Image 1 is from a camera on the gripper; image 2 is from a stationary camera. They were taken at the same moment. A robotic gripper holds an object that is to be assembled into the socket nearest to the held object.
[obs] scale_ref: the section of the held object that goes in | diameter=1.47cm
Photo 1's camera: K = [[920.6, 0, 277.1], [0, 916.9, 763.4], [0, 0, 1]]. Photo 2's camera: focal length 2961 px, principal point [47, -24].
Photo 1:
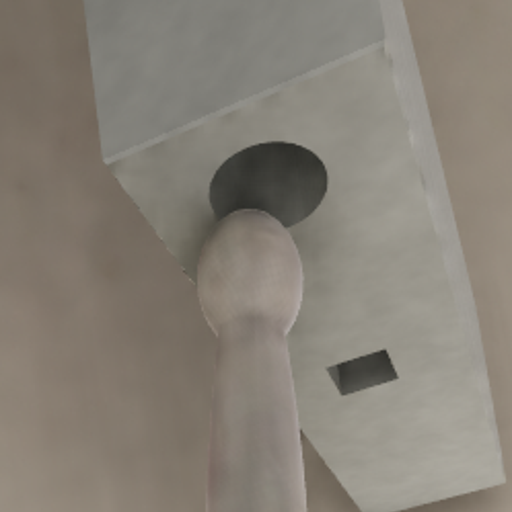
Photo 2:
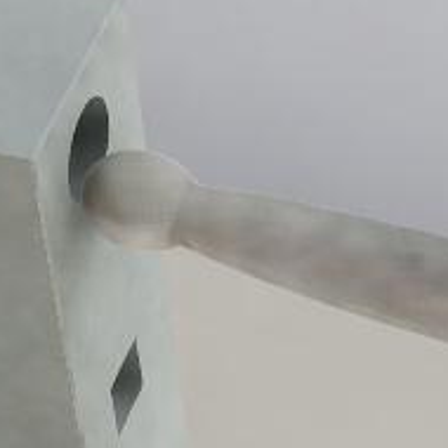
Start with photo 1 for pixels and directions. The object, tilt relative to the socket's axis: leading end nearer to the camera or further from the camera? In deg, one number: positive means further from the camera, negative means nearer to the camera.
-2

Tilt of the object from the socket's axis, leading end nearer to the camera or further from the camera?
Nearer

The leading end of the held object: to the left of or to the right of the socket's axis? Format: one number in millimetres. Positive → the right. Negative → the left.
-3.3

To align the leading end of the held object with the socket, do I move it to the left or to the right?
Right

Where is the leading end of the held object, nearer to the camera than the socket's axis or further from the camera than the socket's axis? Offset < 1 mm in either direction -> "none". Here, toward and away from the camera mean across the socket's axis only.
Further

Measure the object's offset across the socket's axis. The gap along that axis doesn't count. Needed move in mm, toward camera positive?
3.9 mm

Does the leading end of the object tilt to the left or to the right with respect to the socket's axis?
Right

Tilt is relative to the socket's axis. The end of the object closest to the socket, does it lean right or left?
It leans right.
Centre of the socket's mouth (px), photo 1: [268, 190]
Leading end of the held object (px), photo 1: [248, 218]
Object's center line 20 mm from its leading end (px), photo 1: [252, 354]
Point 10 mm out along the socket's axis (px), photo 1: [278, 256]
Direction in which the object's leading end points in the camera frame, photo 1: [-0.03, -1.00, 0.08]
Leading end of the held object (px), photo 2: [84, 184]
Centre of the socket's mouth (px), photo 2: [88, 150]
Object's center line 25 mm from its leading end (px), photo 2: [238, 229]
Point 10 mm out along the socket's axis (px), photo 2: [152, 161]
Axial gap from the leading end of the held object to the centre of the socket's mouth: 0.5 mm
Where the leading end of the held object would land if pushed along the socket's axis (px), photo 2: [81, 183]
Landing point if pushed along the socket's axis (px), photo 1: [248, 214]

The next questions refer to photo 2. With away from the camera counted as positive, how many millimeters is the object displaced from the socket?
-0.7 mm

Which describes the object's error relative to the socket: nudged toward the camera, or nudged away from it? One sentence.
It's nudged toward the camera.

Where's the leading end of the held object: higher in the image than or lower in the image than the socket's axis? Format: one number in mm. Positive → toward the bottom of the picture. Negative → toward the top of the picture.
5.0
